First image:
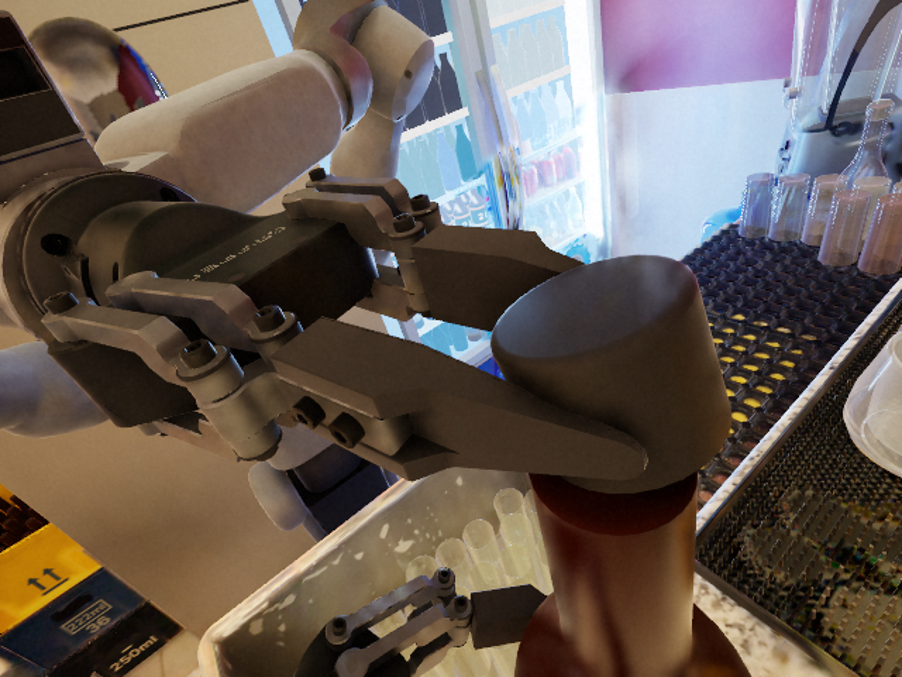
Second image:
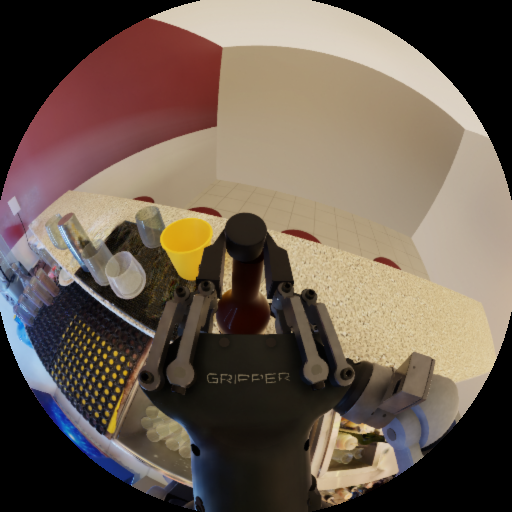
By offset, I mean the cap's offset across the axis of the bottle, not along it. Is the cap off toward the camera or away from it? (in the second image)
away

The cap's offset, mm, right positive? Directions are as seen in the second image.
-4.8 mm

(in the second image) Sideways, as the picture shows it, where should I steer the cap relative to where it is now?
Further right

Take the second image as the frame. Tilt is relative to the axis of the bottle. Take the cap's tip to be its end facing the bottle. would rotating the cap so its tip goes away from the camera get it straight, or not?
no
